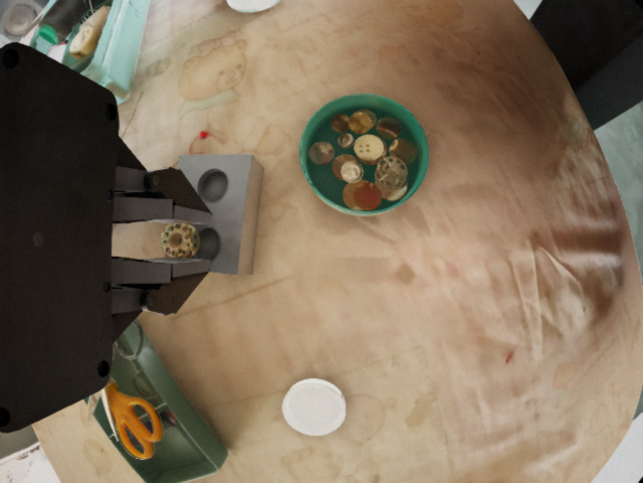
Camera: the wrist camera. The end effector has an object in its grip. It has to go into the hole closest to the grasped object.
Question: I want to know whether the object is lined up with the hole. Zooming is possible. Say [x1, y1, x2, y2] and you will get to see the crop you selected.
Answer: [120, 180, 230, 290]
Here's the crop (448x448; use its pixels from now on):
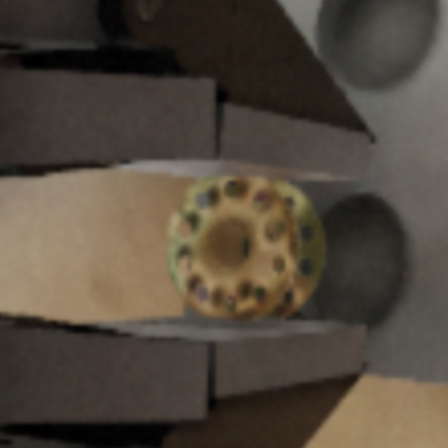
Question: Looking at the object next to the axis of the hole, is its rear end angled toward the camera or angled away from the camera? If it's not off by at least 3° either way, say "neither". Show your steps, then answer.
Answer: Leading end at (261, 250)
10 mm back along its center line: (234, 249)
If it were straight, that would be at (225, 244)
The difference has a component of 9.4 px toward the camera
At about 6.0 px/mm, that's 9.4 / 6.0 = 1.6 mm
Its rear end leans asin(1.6 / 10) = 9° that way, so its leading end points away from the camera
Answer: toward
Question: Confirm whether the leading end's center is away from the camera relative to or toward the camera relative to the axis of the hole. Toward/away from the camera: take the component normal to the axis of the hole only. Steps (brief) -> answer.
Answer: Leading end at (261, 250), hole at (346, 261)
Gap along the axis ≈ 17.2 mm
Pushed straight in, it lands at (316, 258)
Its miss has a component of 29.8 px away from the camera
Scale that way ≈ 5.57 px/mm
Offset = 29.8 / 5.57 = 5.4 mm
Answer: away
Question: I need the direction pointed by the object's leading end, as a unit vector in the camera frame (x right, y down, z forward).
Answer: [-0.06, 0.00, 1.00]
